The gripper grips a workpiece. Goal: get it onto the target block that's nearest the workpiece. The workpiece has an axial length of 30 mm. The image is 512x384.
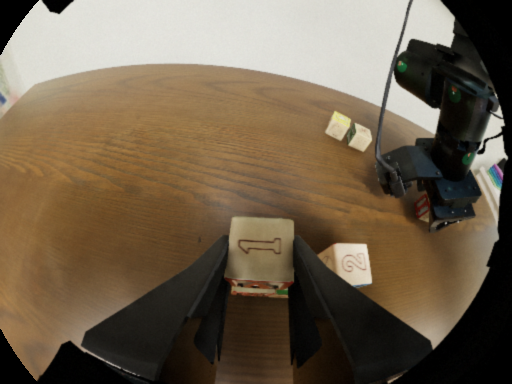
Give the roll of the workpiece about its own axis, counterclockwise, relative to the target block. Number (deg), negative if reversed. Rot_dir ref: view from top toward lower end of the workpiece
-2
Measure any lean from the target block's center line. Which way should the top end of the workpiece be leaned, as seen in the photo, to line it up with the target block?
Right
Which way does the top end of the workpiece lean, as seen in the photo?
Left
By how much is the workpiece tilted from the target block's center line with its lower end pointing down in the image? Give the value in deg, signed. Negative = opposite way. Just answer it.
0
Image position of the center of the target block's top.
[255, 272]
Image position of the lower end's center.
[260, 263]
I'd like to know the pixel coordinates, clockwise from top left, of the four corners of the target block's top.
[236, 250], [275, 254], [274, 294], [233, 291]
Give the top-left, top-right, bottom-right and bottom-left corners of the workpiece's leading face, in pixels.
[237, 237], [285, 240], [284, 289], [232, 286]
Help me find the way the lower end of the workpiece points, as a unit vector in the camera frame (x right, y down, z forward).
[0.00, 0.55, 0.83]
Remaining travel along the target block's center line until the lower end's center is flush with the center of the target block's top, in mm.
Hard to tell from nearly end-on: probably 19 to 35 mm. A look from the side would settle it.
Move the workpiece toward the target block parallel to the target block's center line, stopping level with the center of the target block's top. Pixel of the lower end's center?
[252, 272]
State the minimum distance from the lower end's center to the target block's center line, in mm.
2 mm
